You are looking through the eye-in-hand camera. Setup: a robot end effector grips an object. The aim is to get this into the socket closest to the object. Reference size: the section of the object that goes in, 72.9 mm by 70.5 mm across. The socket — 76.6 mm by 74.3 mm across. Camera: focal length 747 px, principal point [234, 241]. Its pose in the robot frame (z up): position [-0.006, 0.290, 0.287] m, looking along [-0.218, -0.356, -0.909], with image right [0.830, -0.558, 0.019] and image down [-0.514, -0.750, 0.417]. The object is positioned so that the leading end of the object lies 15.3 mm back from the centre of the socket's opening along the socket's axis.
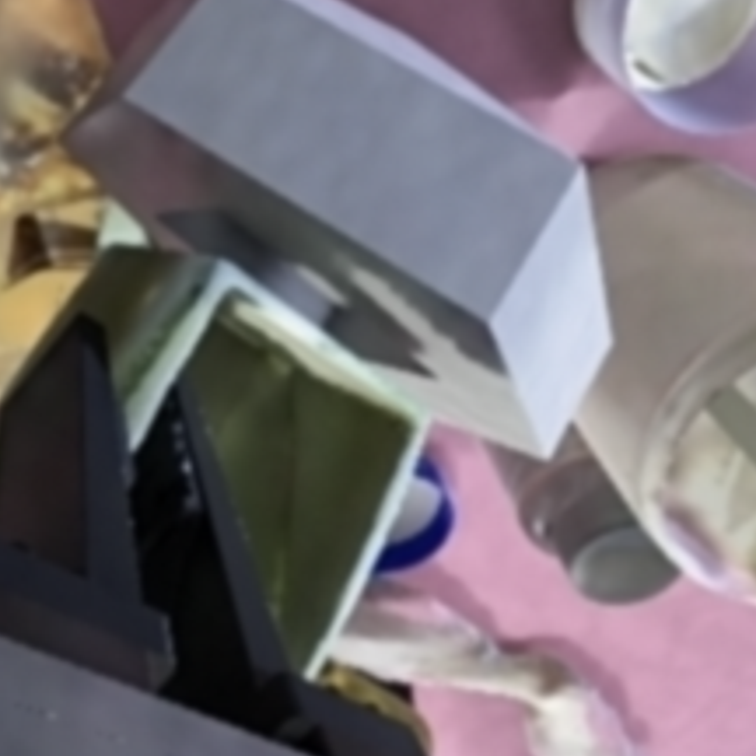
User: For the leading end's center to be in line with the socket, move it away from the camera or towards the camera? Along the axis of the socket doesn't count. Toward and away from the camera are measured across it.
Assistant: away
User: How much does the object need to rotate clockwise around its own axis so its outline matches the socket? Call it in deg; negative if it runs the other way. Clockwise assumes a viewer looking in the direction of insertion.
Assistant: -6
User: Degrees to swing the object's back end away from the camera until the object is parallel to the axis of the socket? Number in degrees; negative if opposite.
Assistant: 0
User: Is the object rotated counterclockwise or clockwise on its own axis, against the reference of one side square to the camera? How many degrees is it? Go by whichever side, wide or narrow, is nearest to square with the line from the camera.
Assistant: clockwise, 31°
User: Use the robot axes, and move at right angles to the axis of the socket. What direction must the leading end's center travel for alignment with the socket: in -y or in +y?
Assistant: -y
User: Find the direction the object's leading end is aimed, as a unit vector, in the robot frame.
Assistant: [0.80, 0.26, -0.54]
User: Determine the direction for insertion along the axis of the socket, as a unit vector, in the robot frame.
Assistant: [0.83, 0.21, -0.52]
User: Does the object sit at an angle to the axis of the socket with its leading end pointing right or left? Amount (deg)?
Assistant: left, 4°
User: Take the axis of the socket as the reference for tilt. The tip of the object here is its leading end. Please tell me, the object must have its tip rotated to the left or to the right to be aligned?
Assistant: To the right.
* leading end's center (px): [261, 319]
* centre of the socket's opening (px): [282, 290]
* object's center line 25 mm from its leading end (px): [209, 407]
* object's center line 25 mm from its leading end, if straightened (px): [204, 404]
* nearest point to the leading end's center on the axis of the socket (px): [253, 333]
